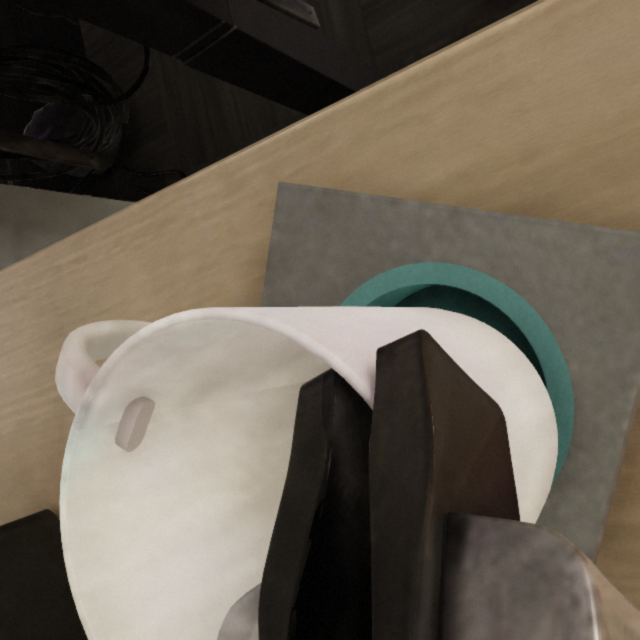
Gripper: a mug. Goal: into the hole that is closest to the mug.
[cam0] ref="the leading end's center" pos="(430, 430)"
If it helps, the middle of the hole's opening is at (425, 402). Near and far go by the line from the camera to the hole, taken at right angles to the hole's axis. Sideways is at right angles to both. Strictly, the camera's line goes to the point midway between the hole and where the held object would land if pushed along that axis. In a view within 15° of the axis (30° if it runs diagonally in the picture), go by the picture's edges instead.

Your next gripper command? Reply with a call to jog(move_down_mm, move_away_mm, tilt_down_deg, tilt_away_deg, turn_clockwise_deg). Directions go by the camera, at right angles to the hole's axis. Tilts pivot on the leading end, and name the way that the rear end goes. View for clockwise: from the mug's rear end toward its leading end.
jog(-7.3, 4.0, 0, 0, 0)
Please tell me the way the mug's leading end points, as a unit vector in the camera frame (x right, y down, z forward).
[0.53, -0.07, 0.85]
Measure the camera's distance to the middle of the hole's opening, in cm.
17.9 cm
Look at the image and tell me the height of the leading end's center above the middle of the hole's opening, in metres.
0.0148 m
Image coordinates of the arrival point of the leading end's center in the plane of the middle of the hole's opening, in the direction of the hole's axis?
(450, 419)
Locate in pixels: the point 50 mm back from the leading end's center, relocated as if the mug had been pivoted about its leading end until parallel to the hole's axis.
(335, 489)
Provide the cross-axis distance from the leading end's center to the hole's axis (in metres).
0.0083 m
